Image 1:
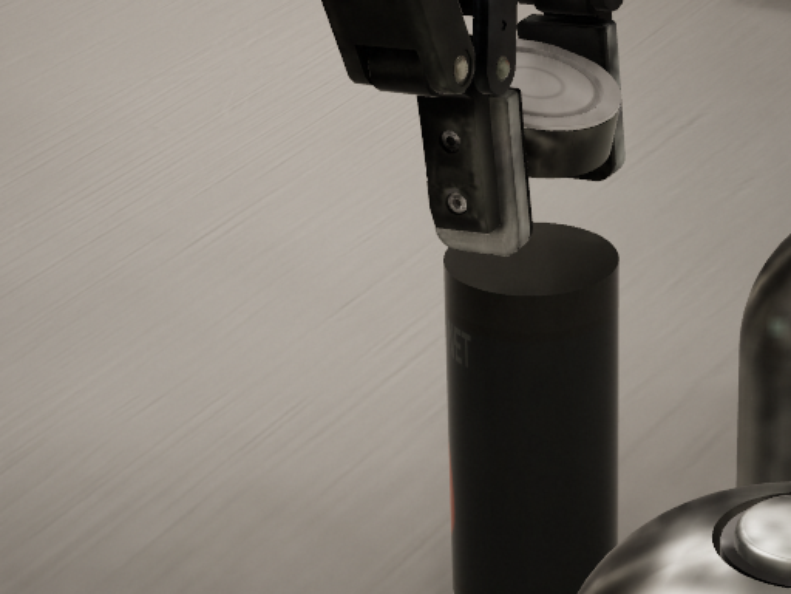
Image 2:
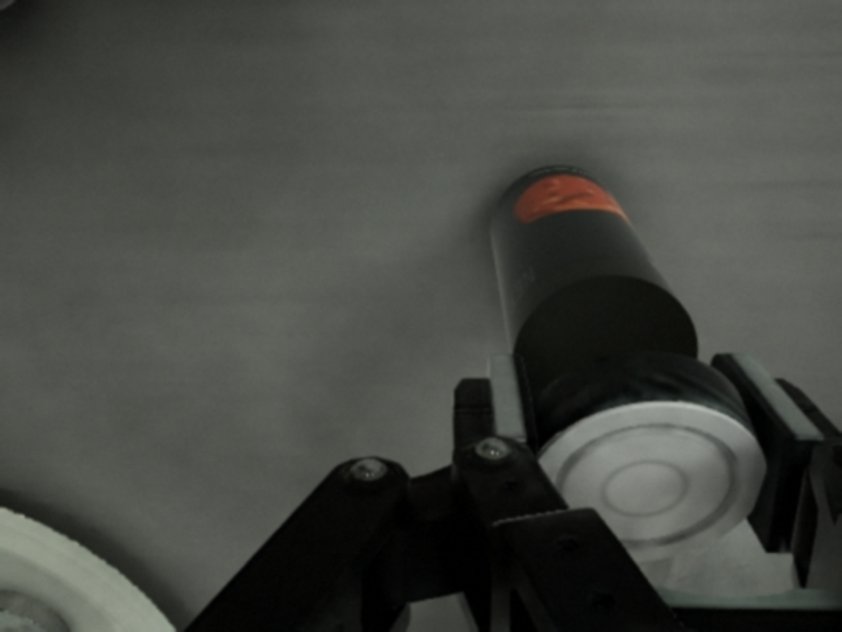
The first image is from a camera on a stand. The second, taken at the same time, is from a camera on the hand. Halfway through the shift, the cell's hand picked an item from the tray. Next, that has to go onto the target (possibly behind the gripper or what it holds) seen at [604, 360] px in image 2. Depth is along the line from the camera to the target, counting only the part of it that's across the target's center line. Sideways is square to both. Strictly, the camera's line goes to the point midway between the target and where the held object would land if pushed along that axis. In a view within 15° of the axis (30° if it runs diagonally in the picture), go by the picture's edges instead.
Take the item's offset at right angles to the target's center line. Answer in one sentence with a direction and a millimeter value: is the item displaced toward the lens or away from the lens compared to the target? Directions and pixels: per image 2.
It is displaced 1.6 mm toward the lens.
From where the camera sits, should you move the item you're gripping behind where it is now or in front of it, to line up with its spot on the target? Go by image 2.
Behind
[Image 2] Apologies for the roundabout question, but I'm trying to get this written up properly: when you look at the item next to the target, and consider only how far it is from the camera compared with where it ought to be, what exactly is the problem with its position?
It's too close to the camera
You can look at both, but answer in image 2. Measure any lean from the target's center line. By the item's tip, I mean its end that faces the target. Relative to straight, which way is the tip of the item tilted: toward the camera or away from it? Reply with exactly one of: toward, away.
toward
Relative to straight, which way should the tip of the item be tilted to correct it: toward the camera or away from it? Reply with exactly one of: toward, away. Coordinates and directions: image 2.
away
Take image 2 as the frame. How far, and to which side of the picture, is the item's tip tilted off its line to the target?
4.9° to the right
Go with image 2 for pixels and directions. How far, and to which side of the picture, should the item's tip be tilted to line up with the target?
4.9° to the left
